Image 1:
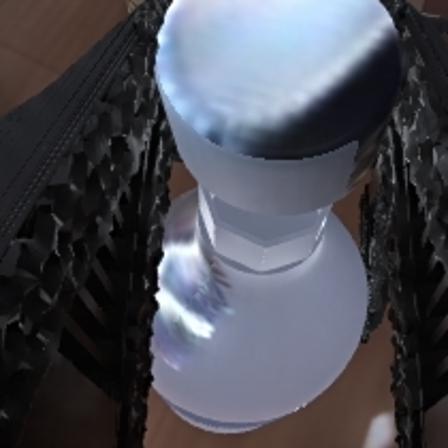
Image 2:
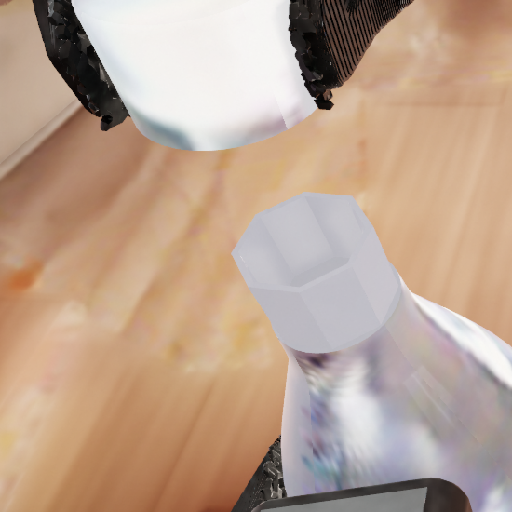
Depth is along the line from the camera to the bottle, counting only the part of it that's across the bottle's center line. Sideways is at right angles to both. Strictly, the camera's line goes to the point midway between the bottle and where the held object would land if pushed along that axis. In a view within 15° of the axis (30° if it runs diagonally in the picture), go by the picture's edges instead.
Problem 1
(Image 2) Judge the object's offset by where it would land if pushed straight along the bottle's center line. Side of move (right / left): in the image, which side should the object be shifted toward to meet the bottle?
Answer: Left

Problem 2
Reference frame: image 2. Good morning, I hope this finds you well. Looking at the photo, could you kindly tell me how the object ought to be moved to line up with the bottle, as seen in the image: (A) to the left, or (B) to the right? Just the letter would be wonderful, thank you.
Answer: A

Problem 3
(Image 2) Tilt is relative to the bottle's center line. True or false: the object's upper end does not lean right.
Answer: false

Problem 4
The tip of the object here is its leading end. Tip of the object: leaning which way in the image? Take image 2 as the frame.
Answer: Left

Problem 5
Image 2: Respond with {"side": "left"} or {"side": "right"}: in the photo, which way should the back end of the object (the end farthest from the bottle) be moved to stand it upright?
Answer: {"side": "left"}

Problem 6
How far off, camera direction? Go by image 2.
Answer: 3 mm too far from the camera.

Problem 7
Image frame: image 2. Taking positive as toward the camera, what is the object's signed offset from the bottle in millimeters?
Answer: -3 mm

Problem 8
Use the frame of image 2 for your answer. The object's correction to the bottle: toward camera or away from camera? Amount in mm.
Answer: Toward camera, 3 mm.
